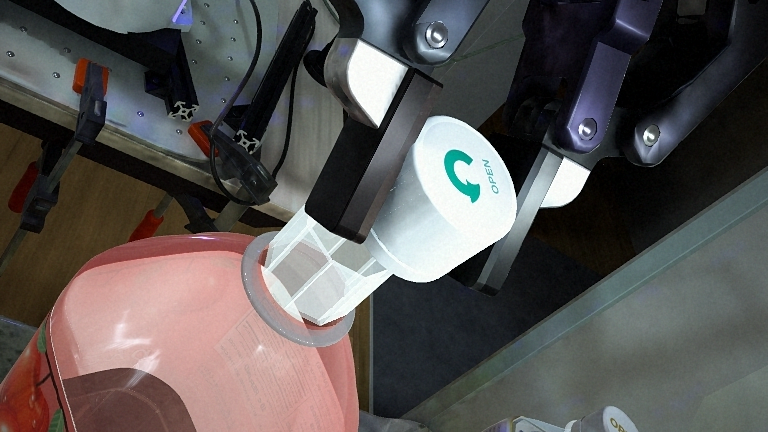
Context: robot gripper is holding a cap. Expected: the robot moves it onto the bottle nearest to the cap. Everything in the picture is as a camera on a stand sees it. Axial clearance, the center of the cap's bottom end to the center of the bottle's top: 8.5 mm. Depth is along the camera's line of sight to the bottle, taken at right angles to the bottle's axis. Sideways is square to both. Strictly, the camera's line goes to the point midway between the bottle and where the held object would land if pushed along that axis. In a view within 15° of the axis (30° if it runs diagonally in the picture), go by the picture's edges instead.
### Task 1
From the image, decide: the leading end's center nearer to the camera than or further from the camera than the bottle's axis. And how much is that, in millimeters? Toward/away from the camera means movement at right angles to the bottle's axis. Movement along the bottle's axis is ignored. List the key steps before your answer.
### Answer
Leading end at [403, 220], bottle at [352, 234]
Gap along the axis ≈ 8.5 mm
Pushed straight on, it lands at [381, 240]
Its miss has a component of 17.3 px further from the camera
Scale that way ≈ 2.45 px/mm
Offset = 17.3 / 2.45 = 7.1 mm
Answer: 7.1 mm further
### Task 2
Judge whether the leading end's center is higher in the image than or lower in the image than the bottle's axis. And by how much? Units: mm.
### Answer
5.8 mm lower
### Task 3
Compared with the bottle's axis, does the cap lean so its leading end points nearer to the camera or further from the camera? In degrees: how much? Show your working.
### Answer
If it were straight, the cap would be seen about 57° from end-on
It's seen about 48° from end-on
Its back end leans 57 - 48 = 9° nearer to the camera, so its leading end points further from the camera
Answer: 9° further
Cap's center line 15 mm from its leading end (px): [444, 191]
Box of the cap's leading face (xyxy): [348, 162, 453, 282]
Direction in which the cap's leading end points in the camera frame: [-0.59, 0.44, 0.68]
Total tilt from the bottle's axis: 11°
